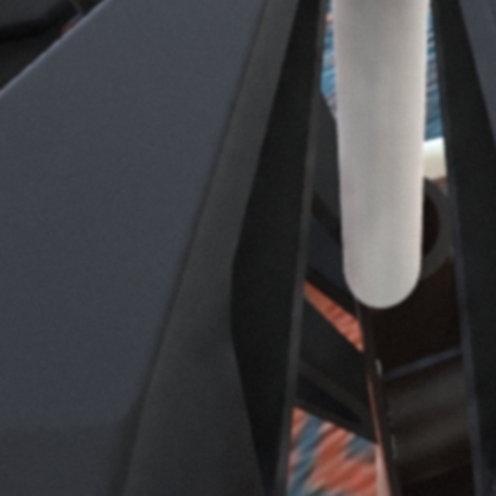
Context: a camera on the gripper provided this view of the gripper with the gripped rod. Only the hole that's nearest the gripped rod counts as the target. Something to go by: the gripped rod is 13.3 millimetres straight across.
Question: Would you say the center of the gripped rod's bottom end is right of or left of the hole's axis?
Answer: left
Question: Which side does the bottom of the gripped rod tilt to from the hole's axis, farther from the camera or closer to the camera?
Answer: closer
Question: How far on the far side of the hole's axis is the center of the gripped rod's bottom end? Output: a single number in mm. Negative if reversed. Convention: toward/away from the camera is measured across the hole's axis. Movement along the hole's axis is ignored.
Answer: -9.3
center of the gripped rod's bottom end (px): [382, 263]
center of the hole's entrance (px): [404, 224]
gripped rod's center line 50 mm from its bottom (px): [380, 84]
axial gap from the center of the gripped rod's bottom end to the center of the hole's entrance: 6.4 mm
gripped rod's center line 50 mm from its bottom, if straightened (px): [378, 93]
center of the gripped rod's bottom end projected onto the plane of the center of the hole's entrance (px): [382, 281]
